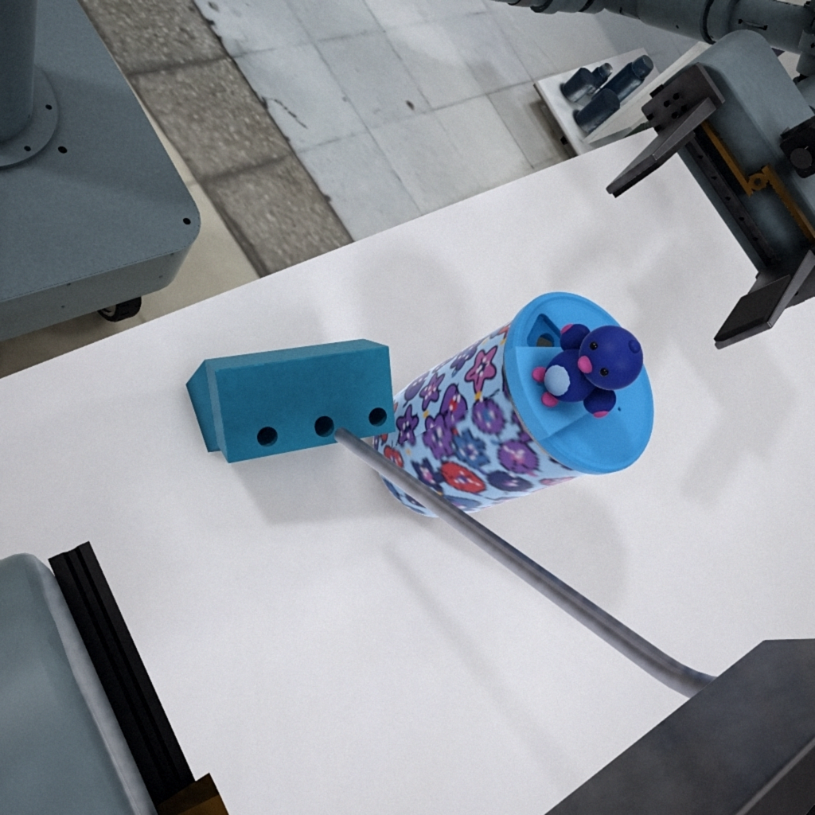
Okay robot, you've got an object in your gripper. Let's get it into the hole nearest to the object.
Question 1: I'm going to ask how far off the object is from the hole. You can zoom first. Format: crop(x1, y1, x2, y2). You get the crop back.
crop(270, 390, 370, 490)
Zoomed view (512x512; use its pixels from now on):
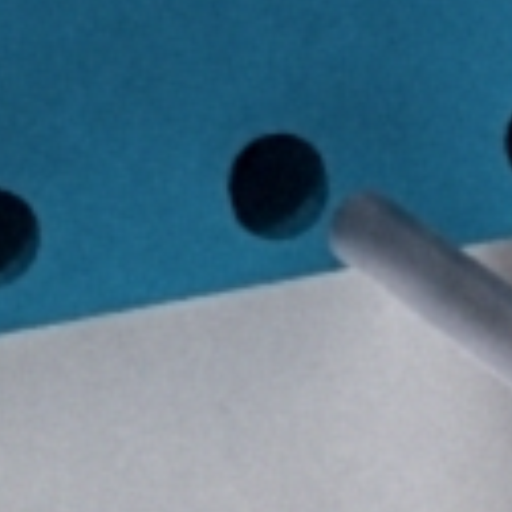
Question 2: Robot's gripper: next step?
Tilt the object's back end 11° left and 7° toward the top of the picture, pivoting on its leading end. Move the object 2.6 mm toward the bottom of the picture. Then guide it straight in.
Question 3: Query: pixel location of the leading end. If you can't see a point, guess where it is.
(360, 226)
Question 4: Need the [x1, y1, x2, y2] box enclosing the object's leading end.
[326, 189, 394, 262]
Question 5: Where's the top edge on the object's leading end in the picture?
(362, 189)
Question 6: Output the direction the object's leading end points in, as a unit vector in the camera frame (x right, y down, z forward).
[-0.57, -0.29, 0.77]
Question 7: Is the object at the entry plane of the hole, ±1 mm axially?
No
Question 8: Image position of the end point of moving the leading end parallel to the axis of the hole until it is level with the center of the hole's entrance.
(269, 157)
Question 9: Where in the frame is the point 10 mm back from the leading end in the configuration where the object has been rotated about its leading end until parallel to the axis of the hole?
(402, 257)
